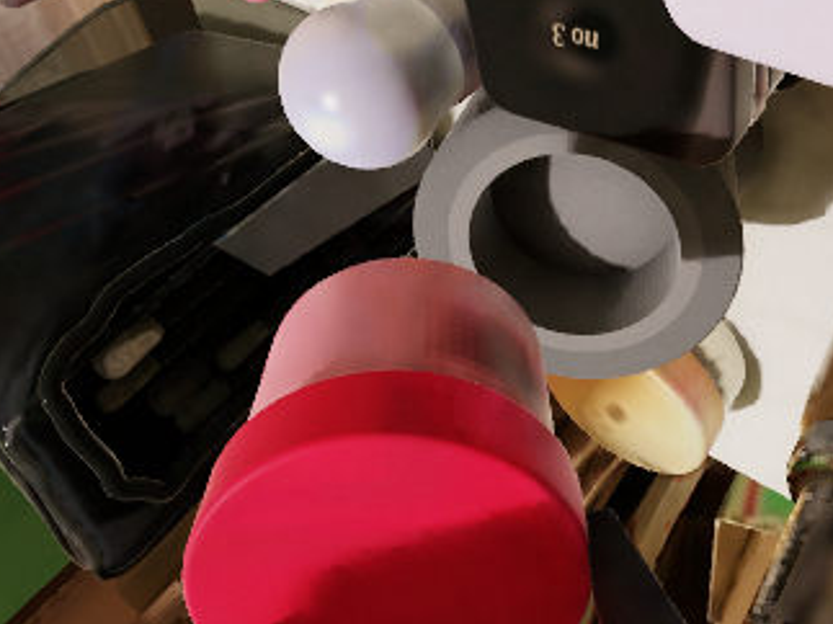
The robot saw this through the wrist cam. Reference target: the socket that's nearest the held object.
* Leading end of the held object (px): [408, 368]
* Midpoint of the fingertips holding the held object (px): [424, 574]
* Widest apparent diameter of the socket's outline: 214 px
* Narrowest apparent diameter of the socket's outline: 178 px
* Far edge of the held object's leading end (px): [381, 467]
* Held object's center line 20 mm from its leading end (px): [401, 453]
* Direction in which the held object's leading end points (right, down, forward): [-0.05, -0.39, 0.92]
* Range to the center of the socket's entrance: 20.7 cm
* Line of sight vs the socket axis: 34 degrees
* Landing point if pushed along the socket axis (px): [483, 202]
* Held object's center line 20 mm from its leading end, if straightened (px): [370, 452]
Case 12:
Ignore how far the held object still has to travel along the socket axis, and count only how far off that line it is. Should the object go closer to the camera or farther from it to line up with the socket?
Farther
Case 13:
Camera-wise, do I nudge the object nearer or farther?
farther
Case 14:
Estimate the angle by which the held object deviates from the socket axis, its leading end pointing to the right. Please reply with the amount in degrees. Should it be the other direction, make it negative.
-14
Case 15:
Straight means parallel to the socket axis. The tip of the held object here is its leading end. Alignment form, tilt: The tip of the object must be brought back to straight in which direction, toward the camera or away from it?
The tip must be brought back 5° toward the camera.
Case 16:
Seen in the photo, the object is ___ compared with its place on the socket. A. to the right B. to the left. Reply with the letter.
B
